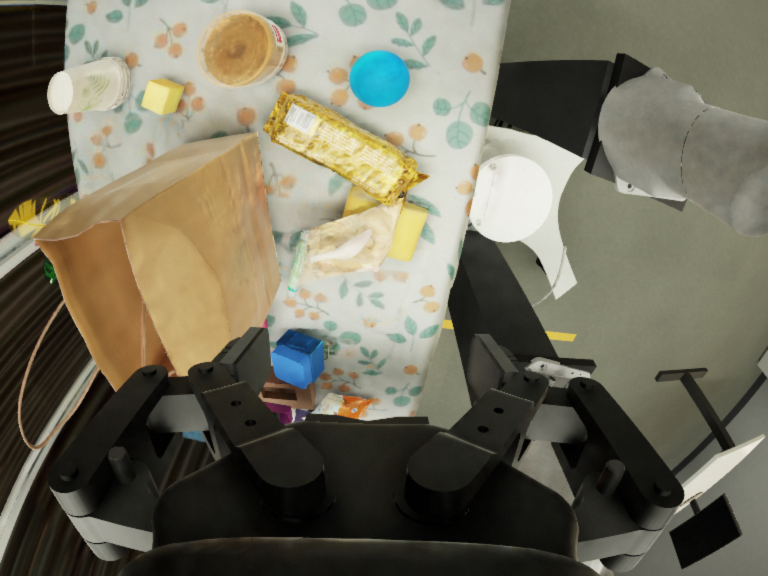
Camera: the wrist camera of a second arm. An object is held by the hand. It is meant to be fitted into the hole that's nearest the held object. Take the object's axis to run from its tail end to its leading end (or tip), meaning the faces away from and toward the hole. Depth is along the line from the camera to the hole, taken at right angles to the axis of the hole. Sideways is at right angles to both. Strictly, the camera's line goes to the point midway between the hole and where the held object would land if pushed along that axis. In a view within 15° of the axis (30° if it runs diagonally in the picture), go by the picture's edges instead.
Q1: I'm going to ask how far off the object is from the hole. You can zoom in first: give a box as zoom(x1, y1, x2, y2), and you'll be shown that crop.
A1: zoom(240, 370, 340, 470)
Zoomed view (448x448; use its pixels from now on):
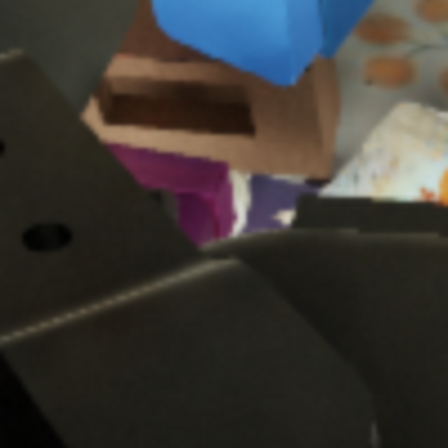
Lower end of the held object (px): [154, 178]
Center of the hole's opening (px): [172, 105]
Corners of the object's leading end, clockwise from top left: [71, 134], [229, 161], [238, 221], [84, 194]
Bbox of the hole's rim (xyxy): [87, 72, 256, 137]
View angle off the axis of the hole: 53°
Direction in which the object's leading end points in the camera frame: [0.08, -0.40, 0.91]
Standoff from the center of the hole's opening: 36 mm
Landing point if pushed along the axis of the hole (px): [172, 106]
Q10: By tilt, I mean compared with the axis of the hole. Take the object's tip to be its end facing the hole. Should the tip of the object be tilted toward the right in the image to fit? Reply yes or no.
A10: no
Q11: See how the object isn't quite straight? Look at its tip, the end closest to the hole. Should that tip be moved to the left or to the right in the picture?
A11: Left
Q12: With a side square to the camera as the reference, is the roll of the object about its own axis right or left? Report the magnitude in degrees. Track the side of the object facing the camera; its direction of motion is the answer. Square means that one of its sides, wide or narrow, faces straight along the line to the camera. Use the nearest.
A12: 25° left
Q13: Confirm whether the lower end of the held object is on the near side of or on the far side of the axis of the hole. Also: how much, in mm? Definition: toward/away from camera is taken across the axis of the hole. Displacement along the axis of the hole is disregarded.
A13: Unclear from this view: somewhere between 3 mm to the near side and 10 mm to the far side. I'd look again from closer, or from another side.
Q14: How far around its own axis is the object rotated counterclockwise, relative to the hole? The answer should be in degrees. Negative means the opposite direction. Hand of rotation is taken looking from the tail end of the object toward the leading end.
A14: 0
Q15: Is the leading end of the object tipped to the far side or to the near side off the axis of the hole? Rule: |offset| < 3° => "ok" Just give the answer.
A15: Far side
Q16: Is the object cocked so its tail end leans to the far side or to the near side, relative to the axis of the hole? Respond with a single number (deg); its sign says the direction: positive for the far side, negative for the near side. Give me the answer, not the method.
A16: -8
